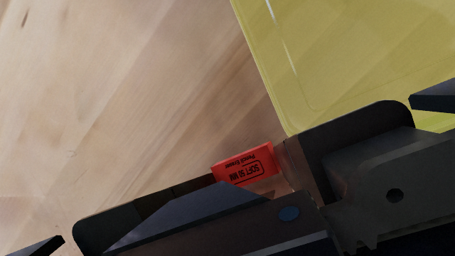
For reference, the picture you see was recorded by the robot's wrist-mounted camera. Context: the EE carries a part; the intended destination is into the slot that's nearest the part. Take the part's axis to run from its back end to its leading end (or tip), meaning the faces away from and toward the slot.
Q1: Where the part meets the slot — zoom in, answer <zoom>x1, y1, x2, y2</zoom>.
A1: <zoom>170, 110, 310, 250</zoom>
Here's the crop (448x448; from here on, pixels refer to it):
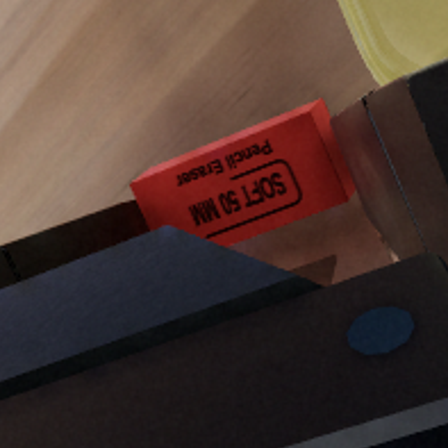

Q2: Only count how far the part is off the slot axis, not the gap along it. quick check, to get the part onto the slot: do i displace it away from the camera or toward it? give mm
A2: toward the camera, 3 mm

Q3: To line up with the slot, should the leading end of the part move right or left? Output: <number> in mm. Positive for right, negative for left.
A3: -12

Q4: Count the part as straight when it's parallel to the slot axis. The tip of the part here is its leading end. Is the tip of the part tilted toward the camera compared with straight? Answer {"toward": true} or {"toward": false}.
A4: {"toward": true}
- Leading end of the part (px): (263, 226)
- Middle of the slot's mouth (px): (237, 304)
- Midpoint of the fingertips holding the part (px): (243, 176)
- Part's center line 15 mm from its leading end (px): (235, 162)
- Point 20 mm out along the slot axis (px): (198, 229)
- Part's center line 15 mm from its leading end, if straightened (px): (235, 168)
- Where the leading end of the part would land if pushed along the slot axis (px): (284, 268)
